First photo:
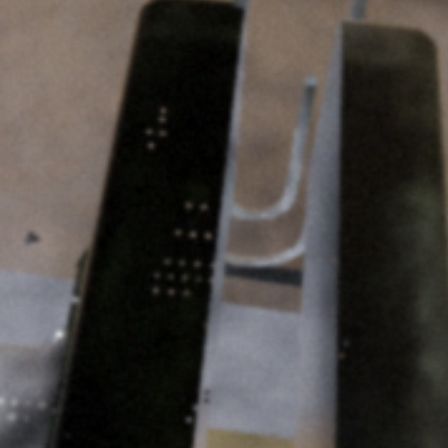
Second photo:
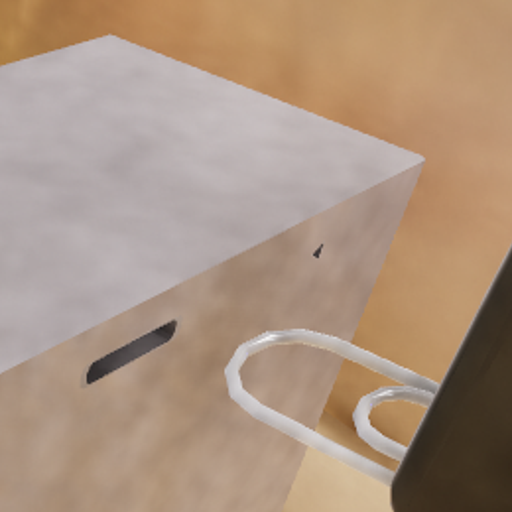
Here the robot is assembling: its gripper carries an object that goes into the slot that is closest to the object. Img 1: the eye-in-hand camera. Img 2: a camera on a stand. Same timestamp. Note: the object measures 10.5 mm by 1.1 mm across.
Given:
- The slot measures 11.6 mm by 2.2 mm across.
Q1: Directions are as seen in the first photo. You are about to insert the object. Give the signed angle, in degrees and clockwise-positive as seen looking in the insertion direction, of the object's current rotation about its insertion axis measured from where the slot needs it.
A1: -12°
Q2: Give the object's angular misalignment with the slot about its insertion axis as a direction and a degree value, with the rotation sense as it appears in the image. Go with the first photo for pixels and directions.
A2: anticlockwise 12 deg
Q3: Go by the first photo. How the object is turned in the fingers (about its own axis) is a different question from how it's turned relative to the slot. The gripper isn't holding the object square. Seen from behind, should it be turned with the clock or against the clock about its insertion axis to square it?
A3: It should be turned with the clock.
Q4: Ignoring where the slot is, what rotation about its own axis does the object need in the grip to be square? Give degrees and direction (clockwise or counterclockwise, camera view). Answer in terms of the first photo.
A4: 8° clockwise
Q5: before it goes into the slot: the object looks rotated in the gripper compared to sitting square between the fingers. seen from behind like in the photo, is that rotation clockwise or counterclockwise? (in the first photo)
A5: counterclockwise
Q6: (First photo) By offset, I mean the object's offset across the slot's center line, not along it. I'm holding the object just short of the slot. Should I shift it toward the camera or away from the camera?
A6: I should shift it away from the camera.
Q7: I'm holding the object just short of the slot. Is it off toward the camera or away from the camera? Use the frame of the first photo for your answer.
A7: It's off toward the camera.
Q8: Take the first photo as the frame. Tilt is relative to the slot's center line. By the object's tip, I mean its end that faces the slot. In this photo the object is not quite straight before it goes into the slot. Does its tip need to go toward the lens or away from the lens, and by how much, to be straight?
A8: Toward the lens, 2°
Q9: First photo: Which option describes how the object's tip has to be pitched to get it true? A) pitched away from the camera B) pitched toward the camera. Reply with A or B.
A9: B
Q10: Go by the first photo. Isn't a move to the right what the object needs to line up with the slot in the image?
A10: Yes
